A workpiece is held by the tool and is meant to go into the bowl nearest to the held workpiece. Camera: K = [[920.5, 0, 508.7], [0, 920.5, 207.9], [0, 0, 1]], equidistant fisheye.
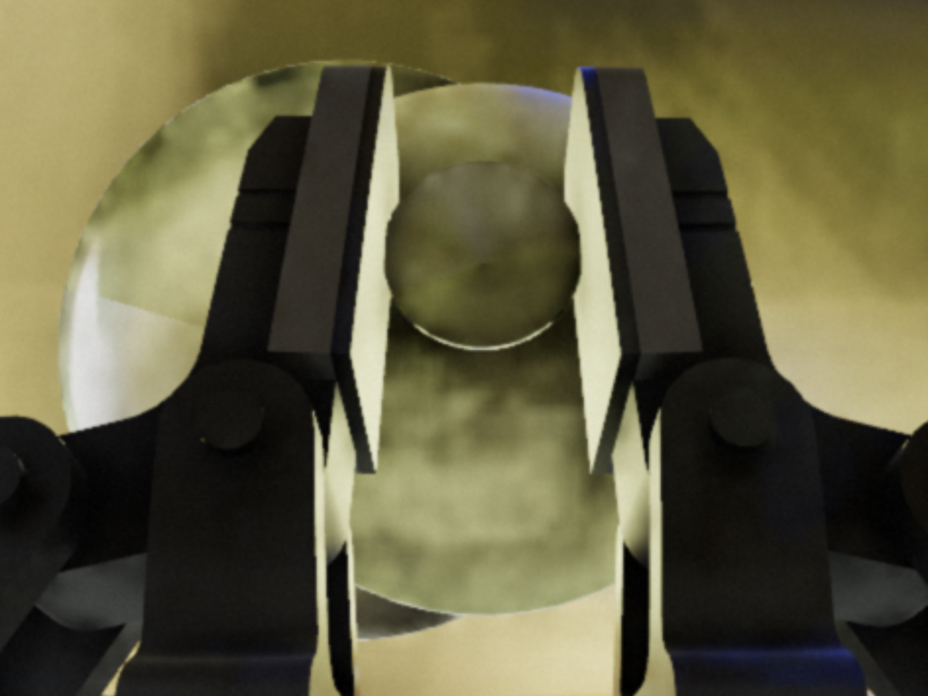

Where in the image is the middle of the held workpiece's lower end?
(483, 329)
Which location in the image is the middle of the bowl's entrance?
(332, 344)
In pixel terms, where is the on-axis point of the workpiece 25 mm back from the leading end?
(482, 263)
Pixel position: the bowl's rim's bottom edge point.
(331, 622)
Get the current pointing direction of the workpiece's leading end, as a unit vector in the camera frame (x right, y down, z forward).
[-0.02, 0.41, 0.91]
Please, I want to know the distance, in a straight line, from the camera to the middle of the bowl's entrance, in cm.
13.8 cm
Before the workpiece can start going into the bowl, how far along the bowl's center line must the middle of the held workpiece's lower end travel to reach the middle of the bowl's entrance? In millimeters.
Unclear from nearly end-on: probably 7 to 22 mm. A look from the side would help.
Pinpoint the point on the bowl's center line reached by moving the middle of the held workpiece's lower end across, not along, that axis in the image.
(320, 336)
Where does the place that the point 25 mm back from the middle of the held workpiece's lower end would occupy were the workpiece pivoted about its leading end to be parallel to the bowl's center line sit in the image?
(498, 309)
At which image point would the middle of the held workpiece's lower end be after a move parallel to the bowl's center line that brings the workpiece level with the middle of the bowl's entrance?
(477, 339)
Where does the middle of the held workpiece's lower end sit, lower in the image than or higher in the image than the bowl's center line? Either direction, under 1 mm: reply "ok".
higher
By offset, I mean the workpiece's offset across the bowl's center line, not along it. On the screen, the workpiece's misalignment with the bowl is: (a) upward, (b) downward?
(a) upward
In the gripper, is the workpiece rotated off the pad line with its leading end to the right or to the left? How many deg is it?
right, 1°
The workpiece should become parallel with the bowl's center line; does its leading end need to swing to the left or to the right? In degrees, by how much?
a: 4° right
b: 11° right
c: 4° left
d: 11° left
c
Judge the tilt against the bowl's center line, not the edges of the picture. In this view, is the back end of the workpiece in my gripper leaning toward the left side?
Yes
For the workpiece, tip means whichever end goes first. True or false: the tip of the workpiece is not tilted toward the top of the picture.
True
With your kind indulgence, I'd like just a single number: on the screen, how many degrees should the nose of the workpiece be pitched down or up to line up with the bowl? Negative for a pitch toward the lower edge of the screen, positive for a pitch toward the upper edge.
+11°
